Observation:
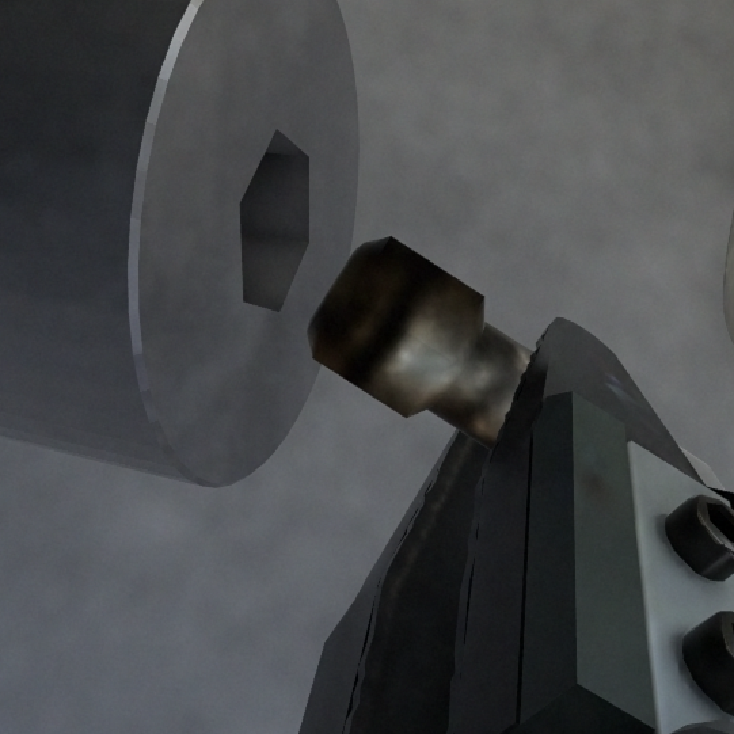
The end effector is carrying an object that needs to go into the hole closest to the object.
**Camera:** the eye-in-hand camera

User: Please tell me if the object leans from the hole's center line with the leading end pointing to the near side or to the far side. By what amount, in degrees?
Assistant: near side, 17°
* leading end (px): (332, 285)
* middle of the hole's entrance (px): (278, 224)
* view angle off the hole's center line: 68°
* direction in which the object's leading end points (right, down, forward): [-0.84, -0.54, -0.03]
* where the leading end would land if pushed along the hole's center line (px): (270, 275)
